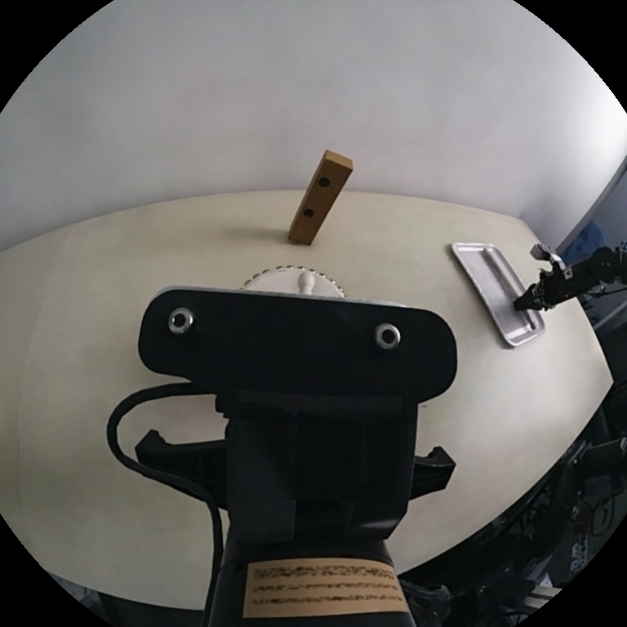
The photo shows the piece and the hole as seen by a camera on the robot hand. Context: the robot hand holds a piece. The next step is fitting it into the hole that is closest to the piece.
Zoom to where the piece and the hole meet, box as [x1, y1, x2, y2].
[220, 160, 410, 350]
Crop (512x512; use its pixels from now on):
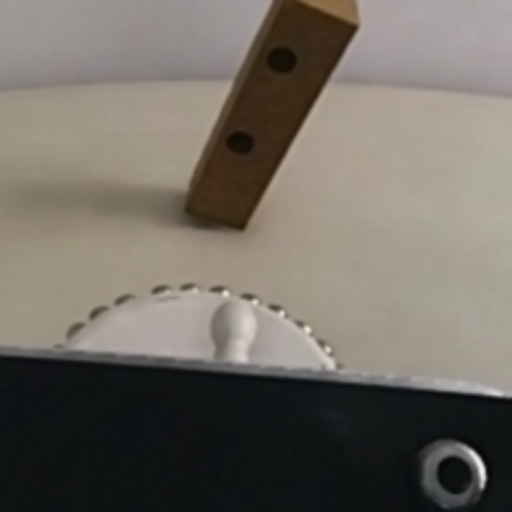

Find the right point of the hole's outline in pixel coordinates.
(296, 62)

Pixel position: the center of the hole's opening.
(281, 60)

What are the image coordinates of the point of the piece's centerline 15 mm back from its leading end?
(231, 342)

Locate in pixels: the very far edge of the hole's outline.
(280, 73)

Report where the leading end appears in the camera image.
(234, 302)

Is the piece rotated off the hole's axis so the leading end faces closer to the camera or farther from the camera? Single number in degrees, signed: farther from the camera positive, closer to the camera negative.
-12

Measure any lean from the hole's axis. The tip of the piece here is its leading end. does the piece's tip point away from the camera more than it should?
no

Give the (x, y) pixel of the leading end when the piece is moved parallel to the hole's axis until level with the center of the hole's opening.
(263, 49)

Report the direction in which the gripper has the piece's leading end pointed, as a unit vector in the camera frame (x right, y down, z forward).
[0.06, -0.93, 0.35]

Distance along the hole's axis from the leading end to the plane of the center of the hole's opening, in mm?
Hard to tell at this size: roughly 155 to 193 mm. A closer look would settle it.

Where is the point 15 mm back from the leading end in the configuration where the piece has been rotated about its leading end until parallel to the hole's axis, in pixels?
(231, 337)

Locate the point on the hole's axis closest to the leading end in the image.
(263, 316)

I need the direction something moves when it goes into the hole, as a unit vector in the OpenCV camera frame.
[0.06, -0.84, 0.53]

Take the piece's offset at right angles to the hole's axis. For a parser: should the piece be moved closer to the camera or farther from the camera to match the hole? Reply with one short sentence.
It should be moved farther from the camera.

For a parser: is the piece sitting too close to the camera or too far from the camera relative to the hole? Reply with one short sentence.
It is too close to the camera.
